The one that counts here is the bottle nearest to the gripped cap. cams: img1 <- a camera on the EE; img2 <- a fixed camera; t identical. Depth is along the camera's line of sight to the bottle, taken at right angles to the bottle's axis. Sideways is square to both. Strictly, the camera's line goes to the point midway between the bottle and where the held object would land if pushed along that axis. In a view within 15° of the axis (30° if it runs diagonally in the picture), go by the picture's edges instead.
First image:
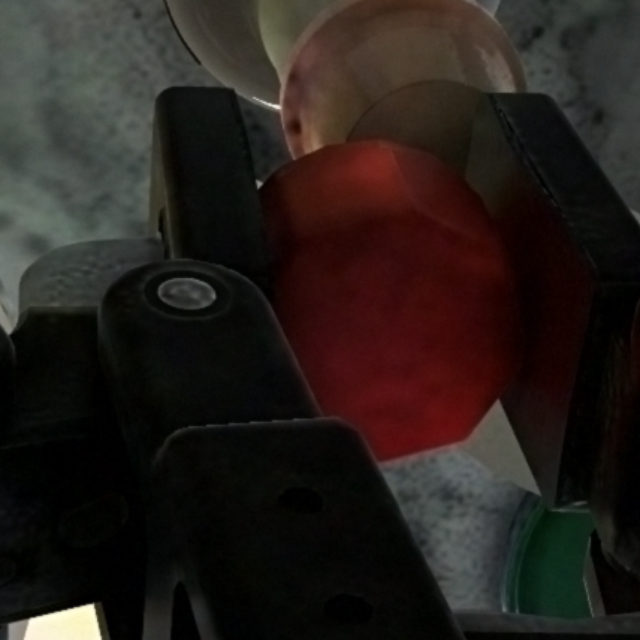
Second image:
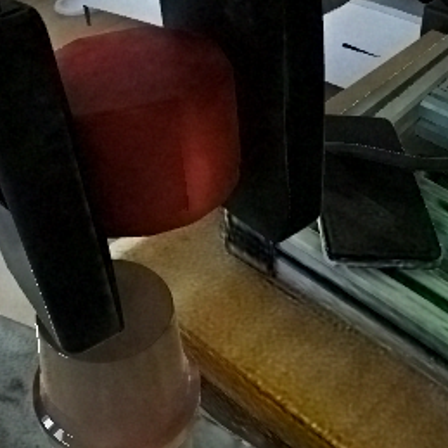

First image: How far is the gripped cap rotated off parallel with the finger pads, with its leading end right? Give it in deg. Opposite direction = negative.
0
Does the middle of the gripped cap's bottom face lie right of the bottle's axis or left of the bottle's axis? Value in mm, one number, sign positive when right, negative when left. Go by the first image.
-9.6
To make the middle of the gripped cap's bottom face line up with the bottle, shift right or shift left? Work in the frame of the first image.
Right
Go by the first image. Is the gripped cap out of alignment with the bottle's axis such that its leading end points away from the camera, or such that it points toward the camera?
Toward
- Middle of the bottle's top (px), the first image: [432, 168]
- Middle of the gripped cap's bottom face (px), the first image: [356, 262]
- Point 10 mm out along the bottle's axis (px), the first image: [450, 207]
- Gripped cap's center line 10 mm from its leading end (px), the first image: [374, 319]
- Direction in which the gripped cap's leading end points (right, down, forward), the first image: [-0.01, -0.46, 0.89]
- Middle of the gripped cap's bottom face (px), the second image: [139, 173]
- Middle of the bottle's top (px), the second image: [103, 306]
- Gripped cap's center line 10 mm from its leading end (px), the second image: [125, 100]
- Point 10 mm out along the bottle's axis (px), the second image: [95, 250]
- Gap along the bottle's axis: 15.0 mm
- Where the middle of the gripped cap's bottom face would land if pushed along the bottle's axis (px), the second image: [146, 262]
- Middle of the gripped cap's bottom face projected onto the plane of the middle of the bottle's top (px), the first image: [338, 201]
